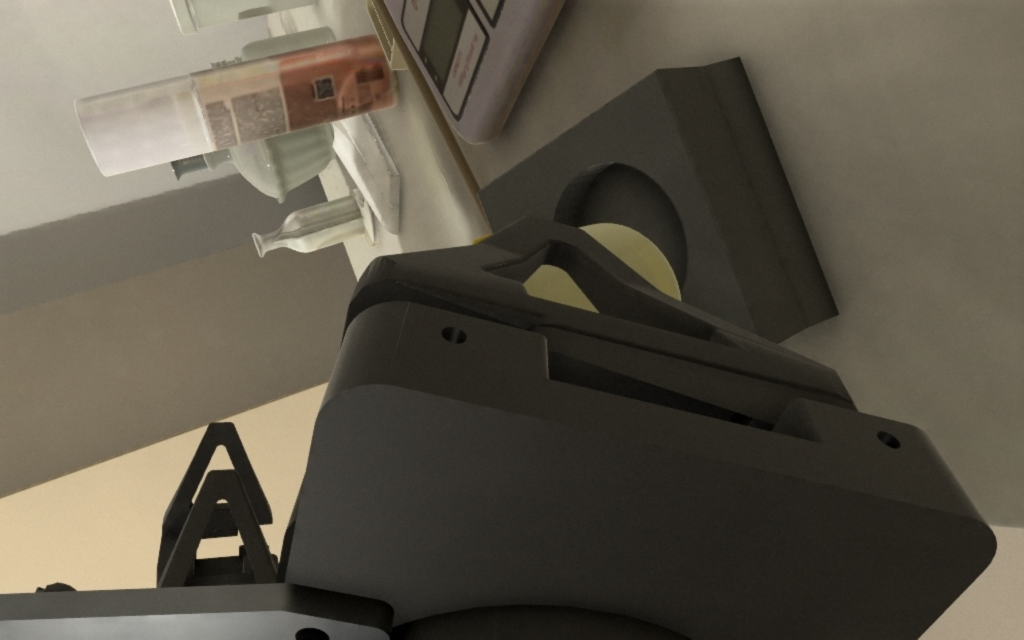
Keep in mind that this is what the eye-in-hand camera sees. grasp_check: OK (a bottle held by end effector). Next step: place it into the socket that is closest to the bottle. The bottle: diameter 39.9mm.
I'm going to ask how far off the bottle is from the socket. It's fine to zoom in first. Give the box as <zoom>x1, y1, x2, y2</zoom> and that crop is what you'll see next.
<zoom>430, 70, 890, 530</zoom>
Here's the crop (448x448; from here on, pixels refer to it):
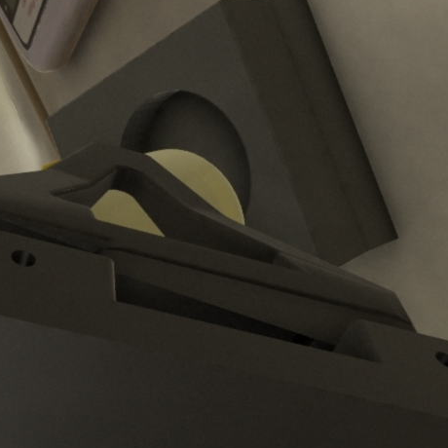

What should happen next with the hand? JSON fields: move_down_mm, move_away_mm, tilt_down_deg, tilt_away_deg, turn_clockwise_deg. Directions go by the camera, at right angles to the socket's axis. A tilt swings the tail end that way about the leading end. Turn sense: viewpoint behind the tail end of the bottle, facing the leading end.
{"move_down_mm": -12.6, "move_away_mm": 0.3, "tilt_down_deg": 1, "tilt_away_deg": 4, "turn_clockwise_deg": 0}
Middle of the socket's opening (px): (179, 174)
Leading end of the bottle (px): (181, 223)
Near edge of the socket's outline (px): (245, 149)
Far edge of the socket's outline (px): (124, 194)
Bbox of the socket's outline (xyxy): [118, 90, 250, 254]
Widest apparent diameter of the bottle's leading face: 150 px
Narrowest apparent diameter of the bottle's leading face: 120 px
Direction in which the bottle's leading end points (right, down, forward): [0.67, -0.23, 0.70]
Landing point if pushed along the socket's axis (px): (195, 218)
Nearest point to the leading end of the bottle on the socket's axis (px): (165, 178)
